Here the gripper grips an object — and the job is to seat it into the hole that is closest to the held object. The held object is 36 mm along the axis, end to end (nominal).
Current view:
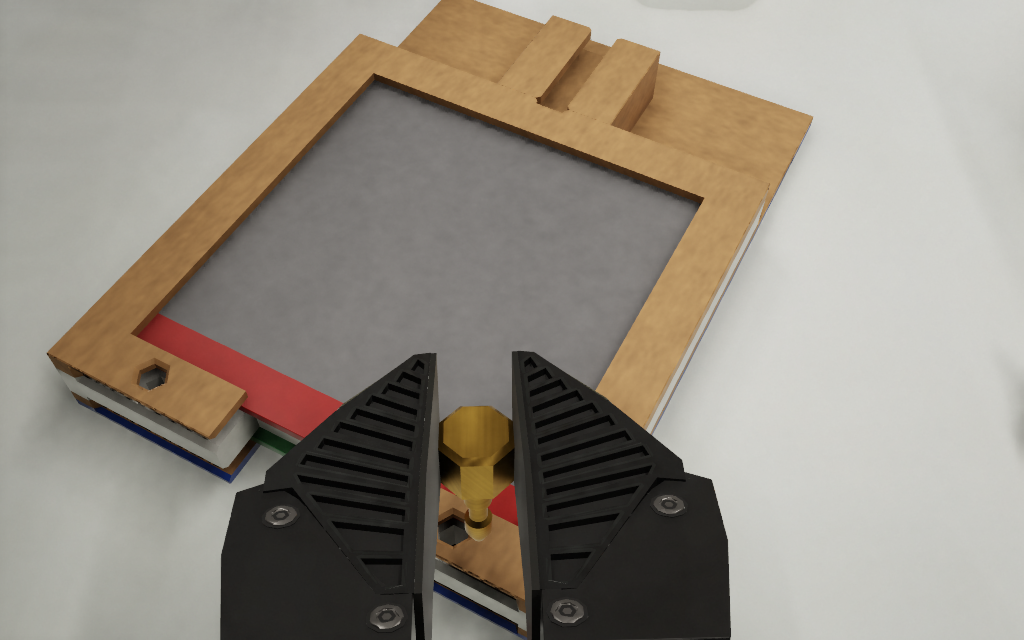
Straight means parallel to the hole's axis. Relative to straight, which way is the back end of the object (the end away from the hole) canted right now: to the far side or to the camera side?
Far side
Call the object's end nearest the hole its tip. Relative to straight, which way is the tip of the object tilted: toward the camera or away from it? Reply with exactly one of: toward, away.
toward
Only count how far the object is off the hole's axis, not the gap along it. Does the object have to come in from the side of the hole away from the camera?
No
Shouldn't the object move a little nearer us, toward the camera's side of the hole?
No
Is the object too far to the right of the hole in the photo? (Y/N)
Y
